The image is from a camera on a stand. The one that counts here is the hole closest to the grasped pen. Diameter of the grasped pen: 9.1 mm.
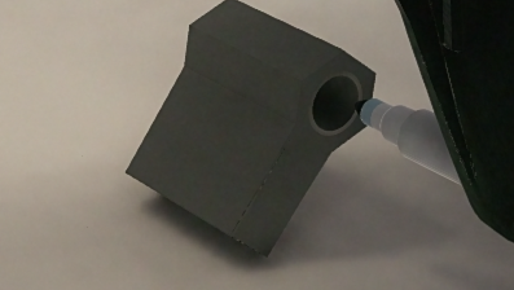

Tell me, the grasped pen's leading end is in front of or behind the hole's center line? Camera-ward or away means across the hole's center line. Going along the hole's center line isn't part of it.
In front
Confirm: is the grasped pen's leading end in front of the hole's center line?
Yes
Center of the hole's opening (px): (335, 103)
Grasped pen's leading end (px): (357, 104)
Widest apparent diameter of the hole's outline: 58 px
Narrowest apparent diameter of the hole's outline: 42 px
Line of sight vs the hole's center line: 44 degrees
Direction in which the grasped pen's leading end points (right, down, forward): [-0.55, -0.32, 0.78]
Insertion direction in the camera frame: [-0.54, -0.32, 0.78]
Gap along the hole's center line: 7.2 mm
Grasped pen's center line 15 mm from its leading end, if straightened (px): (412, 131)
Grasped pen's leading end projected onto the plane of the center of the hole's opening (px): (332, 92)
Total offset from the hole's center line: 2.5 mm
